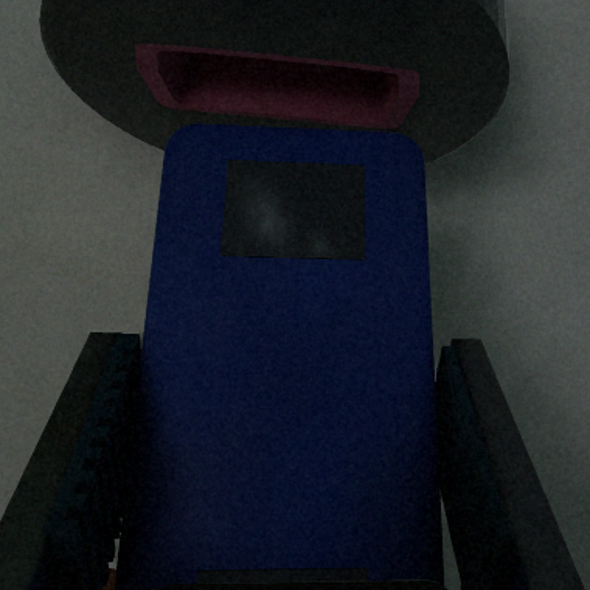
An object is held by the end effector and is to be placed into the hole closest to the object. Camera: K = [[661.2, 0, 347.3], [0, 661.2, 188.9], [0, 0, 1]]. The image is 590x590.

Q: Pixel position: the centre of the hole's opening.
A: [279, 89]

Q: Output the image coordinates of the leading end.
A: [296, 143]

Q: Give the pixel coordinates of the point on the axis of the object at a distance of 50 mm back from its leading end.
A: [289, 369]

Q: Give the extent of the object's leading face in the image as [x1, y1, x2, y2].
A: [182, 117, 407, 165]

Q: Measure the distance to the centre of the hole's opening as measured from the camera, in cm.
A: 16.4 cm

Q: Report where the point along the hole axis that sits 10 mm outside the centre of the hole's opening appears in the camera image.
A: [274, 125]

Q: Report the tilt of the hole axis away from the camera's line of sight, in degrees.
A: 58°

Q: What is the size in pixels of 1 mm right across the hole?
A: 4.1

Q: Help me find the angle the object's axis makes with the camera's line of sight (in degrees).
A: 64°

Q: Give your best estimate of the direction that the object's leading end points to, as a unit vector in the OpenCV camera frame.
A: [0.00, -0.93, 0.37]

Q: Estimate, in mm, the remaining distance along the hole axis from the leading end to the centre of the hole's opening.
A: 16.7 mm

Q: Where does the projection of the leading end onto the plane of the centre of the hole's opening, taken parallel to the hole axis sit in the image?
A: [303, 81]

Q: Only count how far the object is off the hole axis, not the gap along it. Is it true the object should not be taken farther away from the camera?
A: No

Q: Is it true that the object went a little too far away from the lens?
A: No

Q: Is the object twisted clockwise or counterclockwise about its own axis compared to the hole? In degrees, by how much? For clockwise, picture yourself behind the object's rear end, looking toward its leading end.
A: Clockwise, 1°

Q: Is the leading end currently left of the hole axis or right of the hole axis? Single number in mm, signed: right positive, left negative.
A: 5.5

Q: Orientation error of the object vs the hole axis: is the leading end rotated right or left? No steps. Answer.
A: Left

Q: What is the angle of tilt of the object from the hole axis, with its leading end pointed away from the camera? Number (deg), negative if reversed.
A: -1

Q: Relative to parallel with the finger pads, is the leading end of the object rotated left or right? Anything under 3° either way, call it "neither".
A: neither
